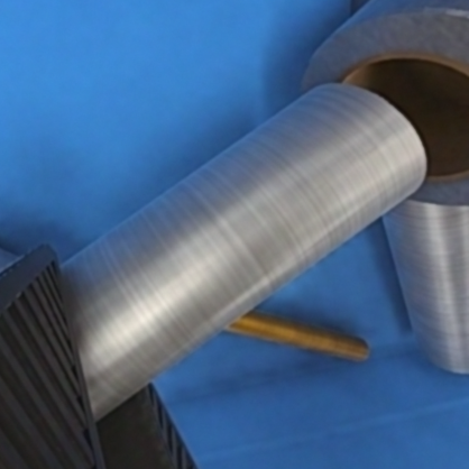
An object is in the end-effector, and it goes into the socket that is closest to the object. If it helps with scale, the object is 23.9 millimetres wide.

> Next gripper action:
Swing the object's tail end 9° right and 5° to the near side, pivoting on its leading end. Shift the object 4 mm right and 1 mm to the far side. Then guide it straight in.
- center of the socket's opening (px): [404, 122]
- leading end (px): [357, 140]
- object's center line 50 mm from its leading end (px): [127, 303]
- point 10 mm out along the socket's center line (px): [371, 156]
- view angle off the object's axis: 55°
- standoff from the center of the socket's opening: 9 mm
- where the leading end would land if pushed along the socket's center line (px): [388, 108]
